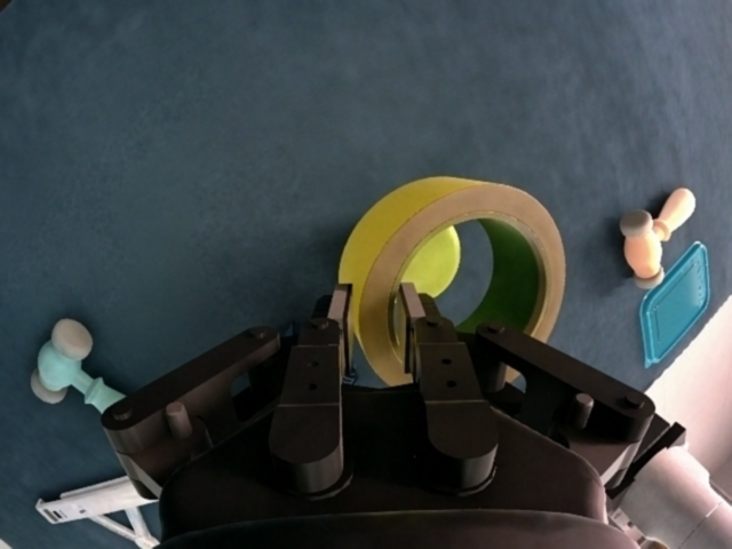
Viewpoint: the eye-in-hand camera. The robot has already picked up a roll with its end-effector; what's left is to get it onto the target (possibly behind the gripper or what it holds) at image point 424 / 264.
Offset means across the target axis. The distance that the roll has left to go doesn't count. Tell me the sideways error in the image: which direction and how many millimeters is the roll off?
Right, 4 mm
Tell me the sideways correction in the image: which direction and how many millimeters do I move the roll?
Left, 4 mm
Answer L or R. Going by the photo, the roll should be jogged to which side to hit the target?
L
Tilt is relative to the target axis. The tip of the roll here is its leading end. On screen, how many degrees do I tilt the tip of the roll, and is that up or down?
2°, down
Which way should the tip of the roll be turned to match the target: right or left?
Right
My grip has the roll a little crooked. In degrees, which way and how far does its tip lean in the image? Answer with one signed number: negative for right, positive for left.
3°
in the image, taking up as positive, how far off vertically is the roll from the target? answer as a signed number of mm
-3 mm
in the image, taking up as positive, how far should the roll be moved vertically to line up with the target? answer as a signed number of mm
+3 mm
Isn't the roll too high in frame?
No
